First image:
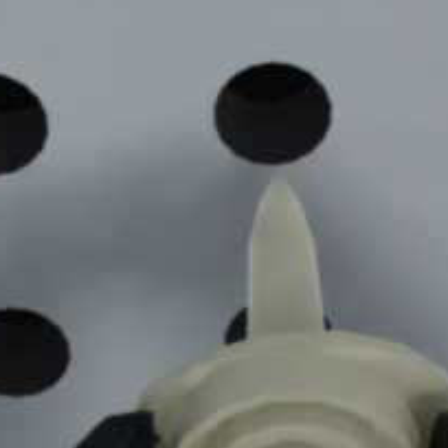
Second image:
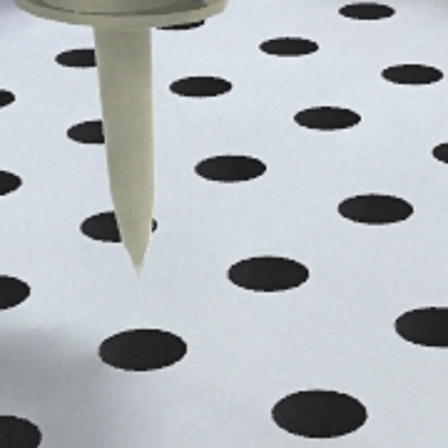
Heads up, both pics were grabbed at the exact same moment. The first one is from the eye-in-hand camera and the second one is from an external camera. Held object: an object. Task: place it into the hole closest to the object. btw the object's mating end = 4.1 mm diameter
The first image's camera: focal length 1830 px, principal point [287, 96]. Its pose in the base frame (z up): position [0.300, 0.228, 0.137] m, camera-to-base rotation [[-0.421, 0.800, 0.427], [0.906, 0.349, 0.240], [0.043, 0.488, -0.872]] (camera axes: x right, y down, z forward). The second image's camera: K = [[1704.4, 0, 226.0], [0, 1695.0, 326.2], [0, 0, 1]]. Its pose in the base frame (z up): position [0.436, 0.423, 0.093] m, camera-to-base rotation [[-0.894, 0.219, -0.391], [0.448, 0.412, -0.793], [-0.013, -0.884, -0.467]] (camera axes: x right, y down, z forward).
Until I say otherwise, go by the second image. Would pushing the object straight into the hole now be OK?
Yes. It's lined up and straight, so slide it straight in.
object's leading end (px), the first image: [277, 171]
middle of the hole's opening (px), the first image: [272, 114]
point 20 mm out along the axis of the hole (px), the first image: [281, 243]
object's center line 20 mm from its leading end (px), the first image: [285, 320]
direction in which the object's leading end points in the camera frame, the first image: [-0.03, -0.51, 0.86]
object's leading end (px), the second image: [139, 280]
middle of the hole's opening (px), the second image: [142, 349]
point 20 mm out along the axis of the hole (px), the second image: [136, 188]
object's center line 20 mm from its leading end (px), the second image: [127, 113]
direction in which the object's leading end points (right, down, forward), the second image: [0.04, 0.88, 0.48]
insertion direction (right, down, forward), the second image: [0.01, 0.88, 0.47]
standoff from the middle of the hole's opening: 9.0 mm
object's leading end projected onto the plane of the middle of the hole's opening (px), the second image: [142, 350]
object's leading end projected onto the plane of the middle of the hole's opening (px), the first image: [273, 116]
